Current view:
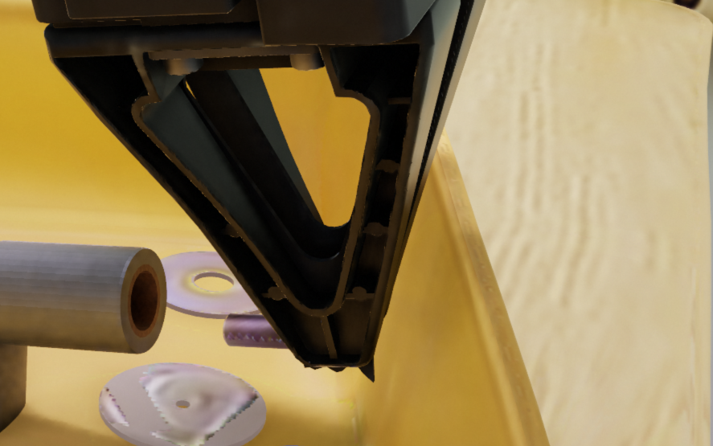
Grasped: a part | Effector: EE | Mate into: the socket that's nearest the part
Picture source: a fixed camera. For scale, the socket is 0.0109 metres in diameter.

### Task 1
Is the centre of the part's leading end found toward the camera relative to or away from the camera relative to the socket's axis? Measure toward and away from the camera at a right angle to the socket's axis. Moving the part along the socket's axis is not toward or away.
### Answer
Away

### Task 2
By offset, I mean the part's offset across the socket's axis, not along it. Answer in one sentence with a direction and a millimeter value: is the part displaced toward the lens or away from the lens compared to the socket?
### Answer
It is displaced 10.6 mm away from the lens.

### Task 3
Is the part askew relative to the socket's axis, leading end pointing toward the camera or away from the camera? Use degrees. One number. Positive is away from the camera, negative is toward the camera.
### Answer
-1

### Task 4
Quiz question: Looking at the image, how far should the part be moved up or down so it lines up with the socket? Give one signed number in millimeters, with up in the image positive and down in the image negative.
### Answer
+4.3 mm
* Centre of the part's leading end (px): (227, 329)
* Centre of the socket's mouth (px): (144, 300)
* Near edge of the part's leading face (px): (221, 329)
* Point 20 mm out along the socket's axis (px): (245, 307)
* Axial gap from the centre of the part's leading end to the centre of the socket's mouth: 0.0123 m
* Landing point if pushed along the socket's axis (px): (167, 325)
